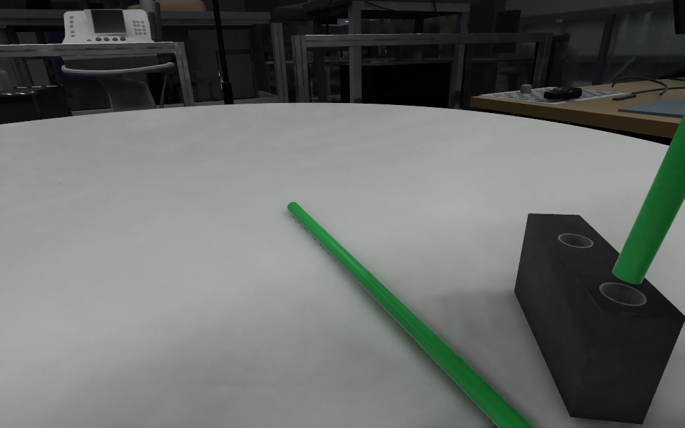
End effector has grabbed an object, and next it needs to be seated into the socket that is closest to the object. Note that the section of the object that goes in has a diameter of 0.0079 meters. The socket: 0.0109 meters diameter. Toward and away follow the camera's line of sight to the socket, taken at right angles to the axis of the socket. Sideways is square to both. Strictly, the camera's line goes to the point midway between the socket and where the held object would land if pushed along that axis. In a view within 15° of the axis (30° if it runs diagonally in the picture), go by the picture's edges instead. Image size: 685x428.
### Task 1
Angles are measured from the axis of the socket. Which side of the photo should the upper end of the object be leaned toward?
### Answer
The left.

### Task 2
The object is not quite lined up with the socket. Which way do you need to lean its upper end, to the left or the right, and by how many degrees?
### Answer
To the left, 6°

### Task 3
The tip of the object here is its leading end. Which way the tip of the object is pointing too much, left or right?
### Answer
It points too much to the left.
